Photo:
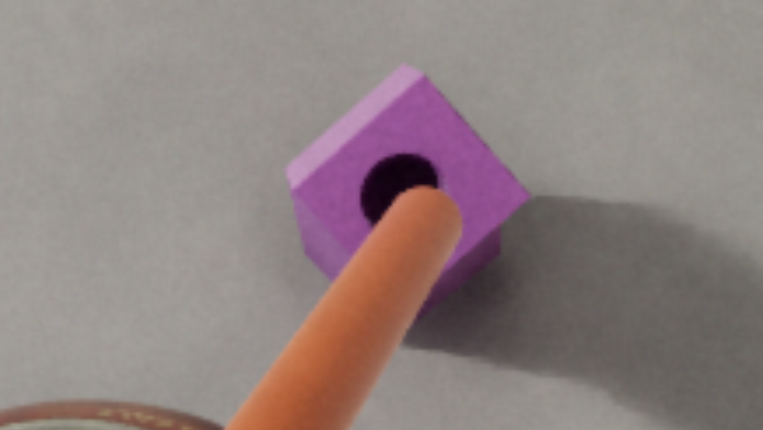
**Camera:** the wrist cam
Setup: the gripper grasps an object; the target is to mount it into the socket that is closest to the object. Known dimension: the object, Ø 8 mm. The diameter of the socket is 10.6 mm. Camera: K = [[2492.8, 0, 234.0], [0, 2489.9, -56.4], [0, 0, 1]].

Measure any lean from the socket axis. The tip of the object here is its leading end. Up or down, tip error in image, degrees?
Up 7°

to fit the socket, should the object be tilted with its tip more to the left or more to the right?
left
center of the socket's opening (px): [404, 198]
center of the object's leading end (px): [425, 222]
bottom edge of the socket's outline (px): [405, 242]
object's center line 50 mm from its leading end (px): [343, 347]
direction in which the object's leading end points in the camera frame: [0.22, -0.11, 0.97]
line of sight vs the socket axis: 7°
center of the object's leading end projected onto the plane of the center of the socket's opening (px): [403, 195]
